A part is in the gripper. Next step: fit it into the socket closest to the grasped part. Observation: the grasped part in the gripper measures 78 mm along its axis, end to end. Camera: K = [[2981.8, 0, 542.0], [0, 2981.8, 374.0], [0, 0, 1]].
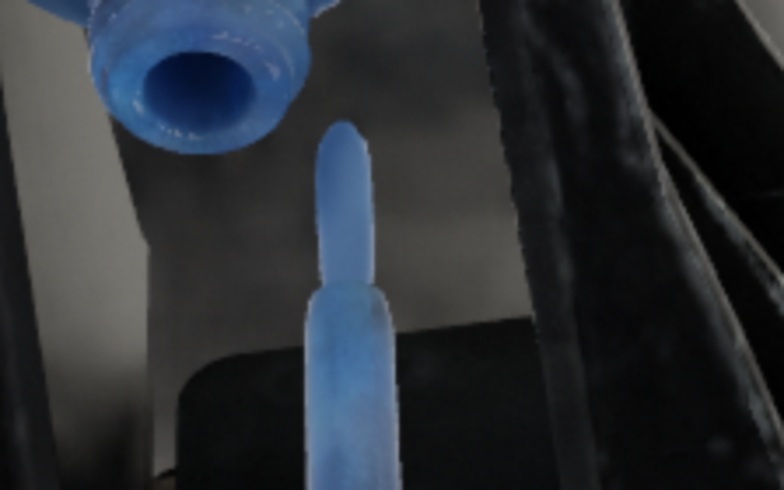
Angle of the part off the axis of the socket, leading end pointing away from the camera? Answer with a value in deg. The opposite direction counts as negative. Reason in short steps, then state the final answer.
If it were straight, the part would be seen about 46° from end-on
It's seen about 45° from end-on
Its tail end leans 46 - 45 = 1° closer to the camera, so its leading end points farther from the camera
Answer: 1

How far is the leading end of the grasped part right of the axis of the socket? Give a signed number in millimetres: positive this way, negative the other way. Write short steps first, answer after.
Leading end at (342, 129), socket at (198, 92)
Gap along the axis ≈ 1.7 mm
Pushed straight in, it lands at (341, 108)
Its miss has a component of 141.7 px right
Scale that way ≈ 17.43 px/mm
Offset = 141.7 / 17.43 = 8.1 mm
Answer: 8.1

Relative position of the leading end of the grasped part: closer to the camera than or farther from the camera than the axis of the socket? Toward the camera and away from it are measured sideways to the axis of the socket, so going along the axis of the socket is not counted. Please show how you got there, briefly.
Leading end at (342, 129), socket at (198, 92)
Gap along the axis ≈ 1.7 mm
Pushed straight in, it lands at (341, 108)
Its miss has a component of 18.3 px farther from the camera
Scale that way ≈ 12.15 px/mm
Offset = 18.3 / 12.15 = 1.5 mm
Answer: farther

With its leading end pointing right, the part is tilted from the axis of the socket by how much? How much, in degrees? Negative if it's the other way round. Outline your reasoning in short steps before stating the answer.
Leading end at (342, 129)
20 mm back along its center line: (350, 396)
If it were straight, that would be at (354, 401)
The difference has a component of 3.8 px left
At about 18.78 px/mm, that's 3.8 / 18.78 = 0.2 mm
Its tail end leans asin(0.2 / 20) = 1° that way, so its leading end points right
Answer: 1
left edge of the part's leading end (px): (317, 129)
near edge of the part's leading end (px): (342, 112)
